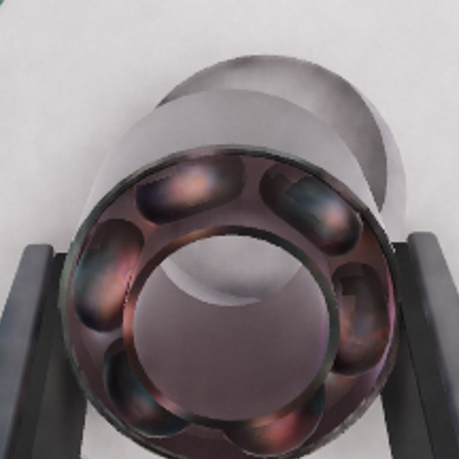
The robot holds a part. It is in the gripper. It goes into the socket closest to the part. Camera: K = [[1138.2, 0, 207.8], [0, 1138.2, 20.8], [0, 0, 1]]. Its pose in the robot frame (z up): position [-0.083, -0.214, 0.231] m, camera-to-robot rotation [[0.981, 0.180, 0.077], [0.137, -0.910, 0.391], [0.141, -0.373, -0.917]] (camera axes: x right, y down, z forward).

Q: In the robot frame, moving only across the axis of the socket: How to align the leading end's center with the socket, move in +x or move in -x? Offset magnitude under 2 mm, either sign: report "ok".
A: +x
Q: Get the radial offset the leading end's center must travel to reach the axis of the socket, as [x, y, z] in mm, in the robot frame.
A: [4.8, 4.4, 2.5]
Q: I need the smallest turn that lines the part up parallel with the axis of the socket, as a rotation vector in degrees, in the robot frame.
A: [-8, -1, -1]
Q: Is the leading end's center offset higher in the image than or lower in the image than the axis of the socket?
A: Lower
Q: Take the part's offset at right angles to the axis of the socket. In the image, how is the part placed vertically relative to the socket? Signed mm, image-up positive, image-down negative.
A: -4 mm
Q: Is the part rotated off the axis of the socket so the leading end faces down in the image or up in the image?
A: Up
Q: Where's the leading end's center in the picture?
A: [230, 227]
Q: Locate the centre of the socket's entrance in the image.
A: [265, 195]
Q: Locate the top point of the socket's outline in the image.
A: [265, 54]
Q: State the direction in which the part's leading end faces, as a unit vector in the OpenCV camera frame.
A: [0.02, -0.16, 0.99]
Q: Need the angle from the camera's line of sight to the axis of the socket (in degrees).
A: 10
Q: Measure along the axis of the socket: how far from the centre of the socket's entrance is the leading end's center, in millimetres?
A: Unclear from nearly end-on: roughly 0 to 10 mm. A side view would help.
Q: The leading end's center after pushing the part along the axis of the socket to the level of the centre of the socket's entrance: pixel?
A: [230, 220]
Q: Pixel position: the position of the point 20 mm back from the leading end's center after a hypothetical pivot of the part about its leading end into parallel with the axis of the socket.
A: [230, 257]
